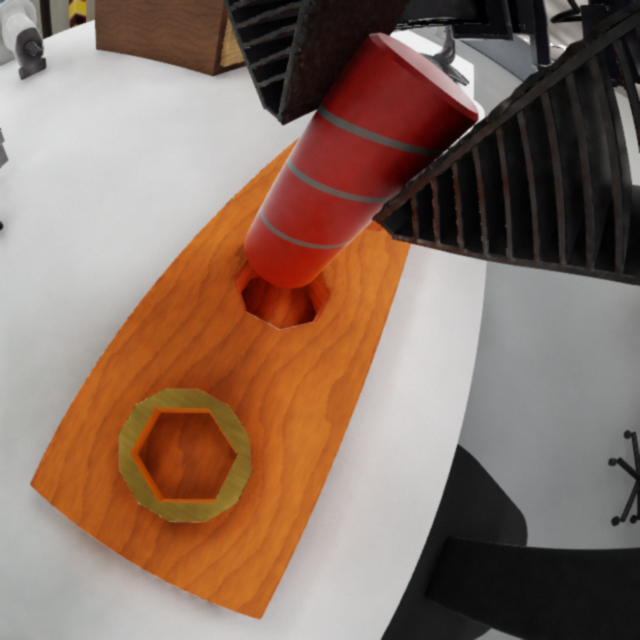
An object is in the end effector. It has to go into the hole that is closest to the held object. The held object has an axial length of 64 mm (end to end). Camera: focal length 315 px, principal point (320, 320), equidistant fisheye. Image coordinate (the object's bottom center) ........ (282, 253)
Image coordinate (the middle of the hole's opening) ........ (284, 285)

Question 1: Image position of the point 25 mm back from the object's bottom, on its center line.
(322, 199)

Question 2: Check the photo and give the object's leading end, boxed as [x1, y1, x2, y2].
[243, 221, 318, 289]

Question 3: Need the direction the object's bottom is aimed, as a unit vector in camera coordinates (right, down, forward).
[-0.47, 0.36, 0.81]

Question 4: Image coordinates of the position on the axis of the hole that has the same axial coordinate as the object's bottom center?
(287, 277)

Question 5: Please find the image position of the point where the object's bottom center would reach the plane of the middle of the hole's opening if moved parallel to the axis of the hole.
(279, 262)

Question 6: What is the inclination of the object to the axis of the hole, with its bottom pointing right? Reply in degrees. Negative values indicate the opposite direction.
-12.0

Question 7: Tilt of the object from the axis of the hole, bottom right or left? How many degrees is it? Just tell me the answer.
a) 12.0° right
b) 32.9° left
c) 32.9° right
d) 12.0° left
d

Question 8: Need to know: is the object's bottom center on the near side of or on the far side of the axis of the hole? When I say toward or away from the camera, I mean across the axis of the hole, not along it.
Far side

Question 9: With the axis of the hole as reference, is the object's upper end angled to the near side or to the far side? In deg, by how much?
0.3° to the near side

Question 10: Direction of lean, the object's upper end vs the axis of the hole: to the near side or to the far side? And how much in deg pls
0.3° to the near side

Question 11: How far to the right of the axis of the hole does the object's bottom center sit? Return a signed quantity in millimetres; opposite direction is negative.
-3

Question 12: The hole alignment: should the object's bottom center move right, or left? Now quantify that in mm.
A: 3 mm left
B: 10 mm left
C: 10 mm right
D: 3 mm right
D
